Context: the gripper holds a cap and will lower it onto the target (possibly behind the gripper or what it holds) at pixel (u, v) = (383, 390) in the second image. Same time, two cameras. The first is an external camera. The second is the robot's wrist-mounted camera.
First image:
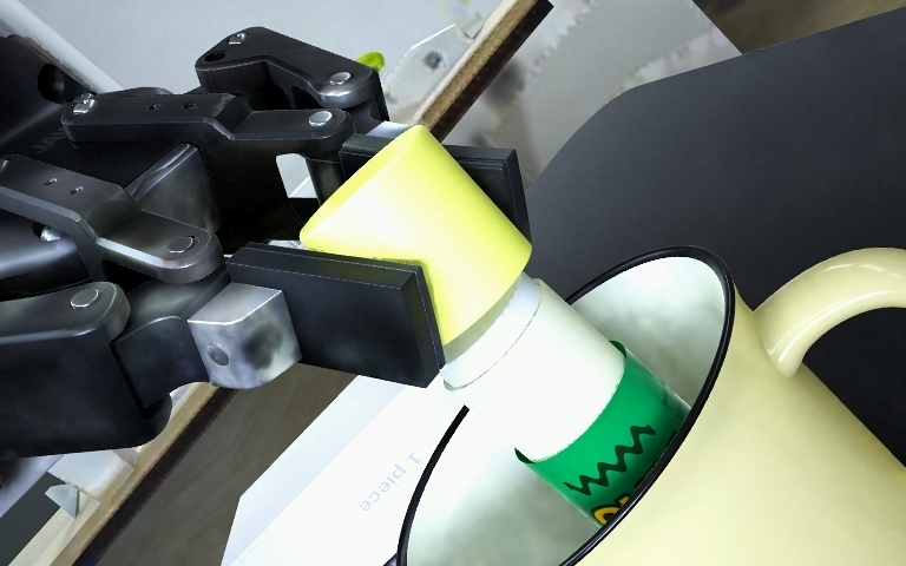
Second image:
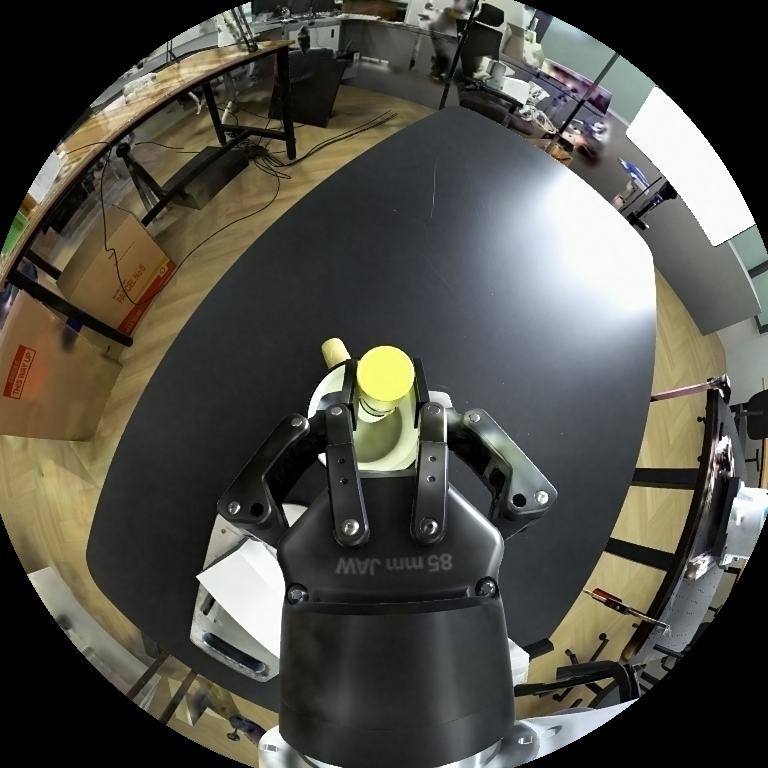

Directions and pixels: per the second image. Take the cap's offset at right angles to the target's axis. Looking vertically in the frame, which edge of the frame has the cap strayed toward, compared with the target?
The top edge
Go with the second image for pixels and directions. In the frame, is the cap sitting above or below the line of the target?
Above
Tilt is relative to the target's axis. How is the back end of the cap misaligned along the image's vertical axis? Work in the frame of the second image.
Tilted up
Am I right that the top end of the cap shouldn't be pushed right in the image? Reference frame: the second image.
No
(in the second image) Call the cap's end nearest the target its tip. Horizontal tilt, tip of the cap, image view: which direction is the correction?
Left
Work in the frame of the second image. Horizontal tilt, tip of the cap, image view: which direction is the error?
Right
